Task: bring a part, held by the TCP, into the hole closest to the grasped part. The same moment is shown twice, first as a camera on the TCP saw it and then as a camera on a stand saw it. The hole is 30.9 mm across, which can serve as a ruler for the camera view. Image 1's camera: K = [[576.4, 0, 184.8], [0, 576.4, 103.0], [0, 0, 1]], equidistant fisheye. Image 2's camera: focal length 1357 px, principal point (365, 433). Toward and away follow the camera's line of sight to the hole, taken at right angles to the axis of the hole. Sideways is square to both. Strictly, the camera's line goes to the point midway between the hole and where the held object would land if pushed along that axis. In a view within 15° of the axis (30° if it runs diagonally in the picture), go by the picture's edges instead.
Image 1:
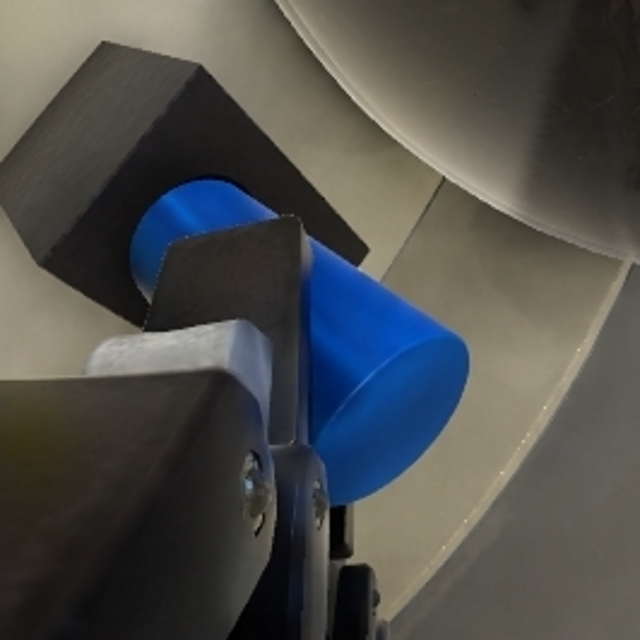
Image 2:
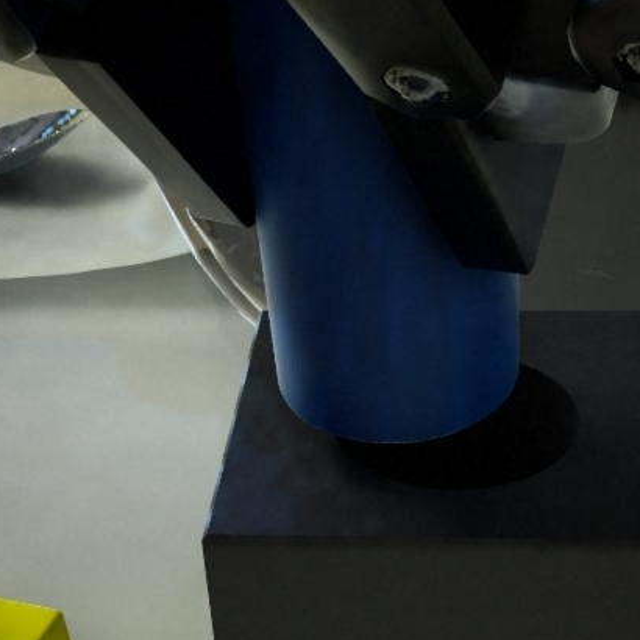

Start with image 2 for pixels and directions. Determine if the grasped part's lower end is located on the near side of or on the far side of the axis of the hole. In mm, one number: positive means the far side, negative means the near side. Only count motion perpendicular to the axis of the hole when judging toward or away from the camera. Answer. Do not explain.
-1.7
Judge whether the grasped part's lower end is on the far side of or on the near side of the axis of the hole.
near side
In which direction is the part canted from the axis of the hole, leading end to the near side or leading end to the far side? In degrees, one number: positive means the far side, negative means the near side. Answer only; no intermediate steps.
4.1
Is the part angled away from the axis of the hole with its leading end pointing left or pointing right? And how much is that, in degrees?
right, 2.0 degrees
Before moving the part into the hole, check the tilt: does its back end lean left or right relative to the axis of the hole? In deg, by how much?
left, 2.0 degrees
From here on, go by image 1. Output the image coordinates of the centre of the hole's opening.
(202, 240)
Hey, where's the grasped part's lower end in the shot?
(195, 245)
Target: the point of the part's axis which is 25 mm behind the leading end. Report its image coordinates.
(259, 306)
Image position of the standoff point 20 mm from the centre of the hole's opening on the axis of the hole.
(254, 277)
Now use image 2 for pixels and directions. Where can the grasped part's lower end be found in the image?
(397, 370)
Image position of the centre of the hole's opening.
(454, 416)
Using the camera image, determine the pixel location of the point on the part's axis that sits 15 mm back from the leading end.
(390, 263)
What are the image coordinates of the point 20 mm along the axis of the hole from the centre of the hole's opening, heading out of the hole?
(455, 273)
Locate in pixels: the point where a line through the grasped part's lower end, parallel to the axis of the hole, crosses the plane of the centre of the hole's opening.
(398, 424)
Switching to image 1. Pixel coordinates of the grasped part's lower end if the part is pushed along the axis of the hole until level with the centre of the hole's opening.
(177, 231)
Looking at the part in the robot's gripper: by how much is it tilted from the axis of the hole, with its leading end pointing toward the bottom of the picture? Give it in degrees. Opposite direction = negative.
-4.1
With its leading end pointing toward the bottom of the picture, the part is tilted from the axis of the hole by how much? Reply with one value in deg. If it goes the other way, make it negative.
-4.1
